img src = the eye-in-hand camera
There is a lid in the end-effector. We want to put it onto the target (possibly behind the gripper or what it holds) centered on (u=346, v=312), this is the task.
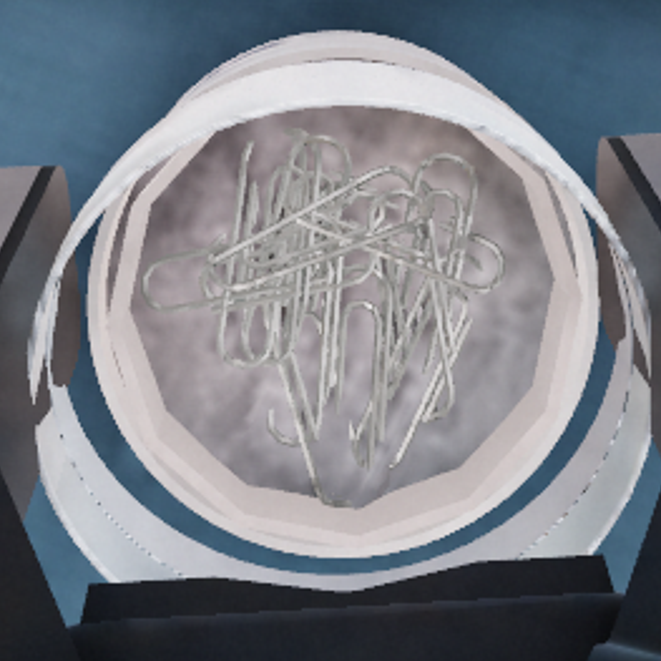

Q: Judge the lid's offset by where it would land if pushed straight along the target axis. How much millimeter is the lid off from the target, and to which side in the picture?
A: 1 mm to the left

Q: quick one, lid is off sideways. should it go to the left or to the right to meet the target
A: to the right

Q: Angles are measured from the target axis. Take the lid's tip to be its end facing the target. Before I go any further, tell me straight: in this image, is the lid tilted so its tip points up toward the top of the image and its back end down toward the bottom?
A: Yes
